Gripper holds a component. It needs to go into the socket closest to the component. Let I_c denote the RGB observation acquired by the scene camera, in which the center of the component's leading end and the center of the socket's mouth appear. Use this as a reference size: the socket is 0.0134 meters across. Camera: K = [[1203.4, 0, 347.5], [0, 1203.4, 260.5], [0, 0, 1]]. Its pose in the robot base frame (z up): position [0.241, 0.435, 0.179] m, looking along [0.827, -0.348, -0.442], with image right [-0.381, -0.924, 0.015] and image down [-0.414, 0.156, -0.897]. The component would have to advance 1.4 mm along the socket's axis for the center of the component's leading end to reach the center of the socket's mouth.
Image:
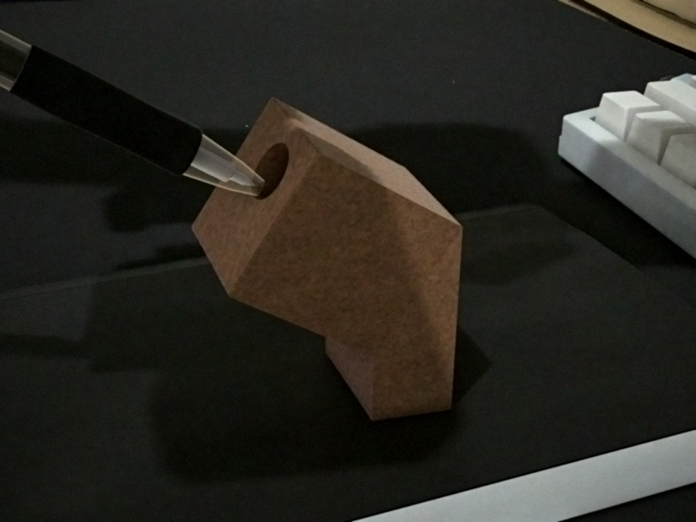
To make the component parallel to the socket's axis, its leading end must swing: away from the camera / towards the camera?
Away
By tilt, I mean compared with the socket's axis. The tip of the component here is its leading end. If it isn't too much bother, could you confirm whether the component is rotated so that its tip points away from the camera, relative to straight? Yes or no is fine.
No
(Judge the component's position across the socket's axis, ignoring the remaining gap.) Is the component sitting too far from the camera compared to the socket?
No
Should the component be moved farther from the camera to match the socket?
Yes
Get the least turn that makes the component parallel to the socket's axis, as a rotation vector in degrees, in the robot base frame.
[1, -5, 8]
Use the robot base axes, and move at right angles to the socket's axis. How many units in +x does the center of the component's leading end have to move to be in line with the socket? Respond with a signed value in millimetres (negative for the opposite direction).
2.8
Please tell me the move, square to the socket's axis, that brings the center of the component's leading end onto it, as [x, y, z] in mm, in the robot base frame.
[2.8, -2.0, 3.2]
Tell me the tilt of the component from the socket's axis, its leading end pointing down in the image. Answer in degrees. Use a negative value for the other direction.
1
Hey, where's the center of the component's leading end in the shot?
(260, 188)
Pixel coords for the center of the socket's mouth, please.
(270, 171)
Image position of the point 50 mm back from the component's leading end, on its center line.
(44, 80)
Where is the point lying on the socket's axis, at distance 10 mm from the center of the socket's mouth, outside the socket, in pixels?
(232, 152)
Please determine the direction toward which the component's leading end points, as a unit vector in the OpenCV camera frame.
[0.83, 0.41, 0.38]
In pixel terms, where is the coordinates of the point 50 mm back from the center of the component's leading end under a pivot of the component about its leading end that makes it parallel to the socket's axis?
(50, 87)
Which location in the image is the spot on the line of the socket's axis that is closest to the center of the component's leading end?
(264, 168)
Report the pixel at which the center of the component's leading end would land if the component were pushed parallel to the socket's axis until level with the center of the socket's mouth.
(265, 190)
